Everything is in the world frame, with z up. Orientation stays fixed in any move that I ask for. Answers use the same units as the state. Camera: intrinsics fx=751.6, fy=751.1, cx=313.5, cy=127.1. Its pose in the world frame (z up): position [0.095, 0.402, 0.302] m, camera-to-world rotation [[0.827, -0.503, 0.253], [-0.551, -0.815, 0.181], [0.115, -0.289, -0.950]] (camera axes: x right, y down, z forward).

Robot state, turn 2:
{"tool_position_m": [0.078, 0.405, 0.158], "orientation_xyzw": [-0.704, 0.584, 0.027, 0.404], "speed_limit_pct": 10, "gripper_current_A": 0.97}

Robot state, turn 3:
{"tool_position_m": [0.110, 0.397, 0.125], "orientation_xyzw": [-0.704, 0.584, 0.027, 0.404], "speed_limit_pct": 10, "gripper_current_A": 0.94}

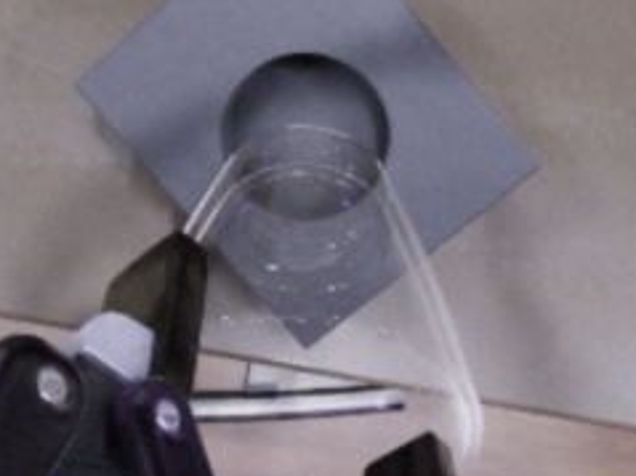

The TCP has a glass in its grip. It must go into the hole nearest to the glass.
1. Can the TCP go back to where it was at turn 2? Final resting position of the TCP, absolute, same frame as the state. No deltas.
[0.078, 0.405, 0.158]

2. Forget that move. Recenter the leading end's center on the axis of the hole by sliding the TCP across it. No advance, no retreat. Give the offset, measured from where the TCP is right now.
[0.003, 0.008, 0.004]

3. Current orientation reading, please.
[-0.704, 0.584, 0.027, 0.404]
